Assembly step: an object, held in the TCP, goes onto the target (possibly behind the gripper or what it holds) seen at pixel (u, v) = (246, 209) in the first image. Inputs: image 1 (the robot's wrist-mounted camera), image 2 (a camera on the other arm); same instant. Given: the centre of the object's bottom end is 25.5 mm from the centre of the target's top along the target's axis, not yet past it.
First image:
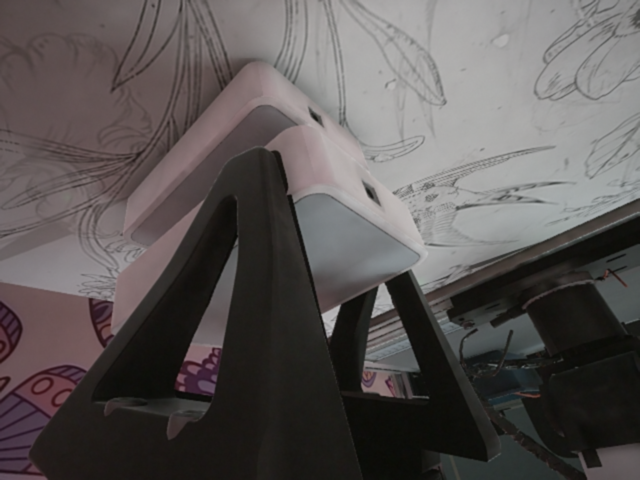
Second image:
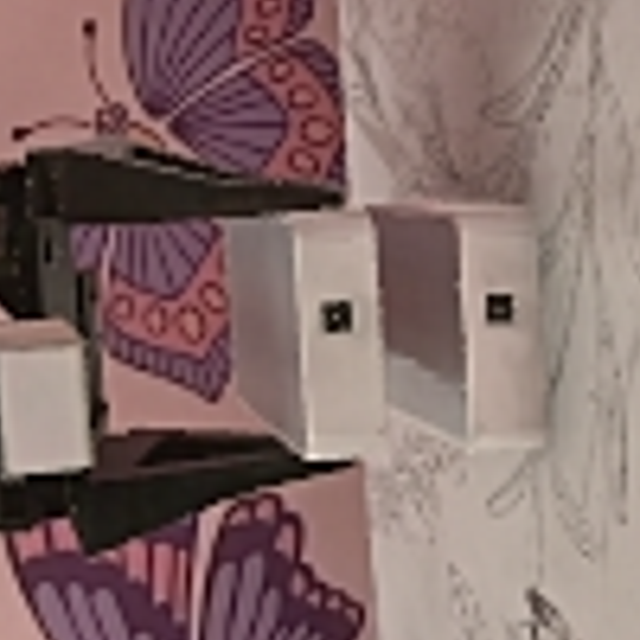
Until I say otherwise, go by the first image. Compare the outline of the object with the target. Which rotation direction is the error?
Clockwise

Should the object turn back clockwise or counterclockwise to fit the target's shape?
counterclockwise

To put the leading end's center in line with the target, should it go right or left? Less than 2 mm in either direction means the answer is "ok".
Left

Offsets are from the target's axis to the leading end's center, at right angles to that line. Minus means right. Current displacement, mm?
-5.1 mm

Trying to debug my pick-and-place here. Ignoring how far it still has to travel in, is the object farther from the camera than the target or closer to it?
Closer

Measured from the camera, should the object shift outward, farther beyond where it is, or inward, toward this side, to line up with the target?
Outward

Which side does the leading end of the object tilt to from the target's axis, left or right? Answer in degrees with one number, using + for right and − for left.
-1
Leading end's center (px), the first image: (263, 243)
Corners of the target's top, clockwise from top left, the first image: (263, 85), (379, 178), (238, 276), (114, 240)
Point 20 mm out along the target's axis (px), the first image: (250, 247)
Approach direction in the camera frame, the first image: [-0.19, -0.82, 0.53]
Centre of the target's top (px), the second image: (410, 316)
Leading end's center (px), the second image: (335, 312)
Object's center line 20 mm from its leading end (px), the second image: (268, 317)
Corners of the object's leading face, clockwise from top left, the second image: (288, 194), (376, 209), (393, 459), (302, 395)
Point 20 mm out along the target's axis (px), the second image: (345, 319)
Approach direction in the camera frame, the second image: [1.00, -0.05, 0.01]
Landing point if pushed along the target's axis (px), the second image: (421, 308)
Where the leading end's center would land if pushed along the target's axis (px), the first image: (256, 193)
